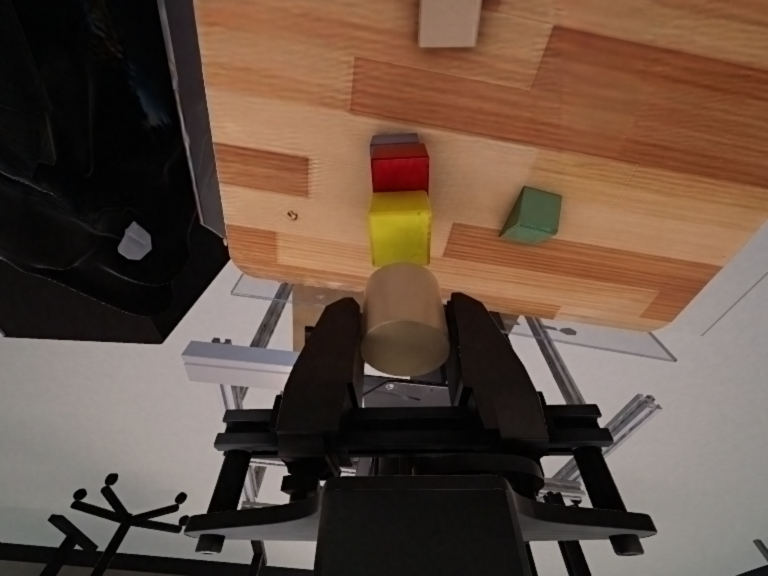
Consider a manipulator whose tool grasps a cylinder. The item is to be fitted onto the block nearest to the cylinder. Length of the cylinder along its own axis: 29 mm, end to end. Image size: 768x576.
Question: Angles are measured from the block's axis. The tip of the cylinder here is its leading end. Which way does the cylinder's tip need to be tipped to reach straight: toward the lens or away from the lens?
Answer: Away from the lens, by 4°.
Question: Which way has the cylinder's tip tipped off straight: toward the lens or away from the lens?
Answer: Toward the lens, by 4°.
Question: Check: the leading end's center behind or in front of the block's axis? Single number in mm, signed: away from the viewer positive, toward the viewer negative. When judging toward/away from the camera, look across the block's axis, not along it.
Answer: +2.5
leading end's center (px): (401, 291)
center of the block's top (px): (399, 241)
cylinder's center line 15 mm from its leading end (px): (403, 319)
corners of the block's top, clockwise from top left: (366, 214), (430, 211), (429, 266), (372, 268)
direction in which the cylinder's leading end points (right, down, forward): [0.01, -0.65, 0.76]
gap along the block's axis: 36.1 mm
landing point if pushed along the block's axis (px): (400, 246)
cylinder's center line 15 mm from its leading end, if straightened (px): (402, 317)
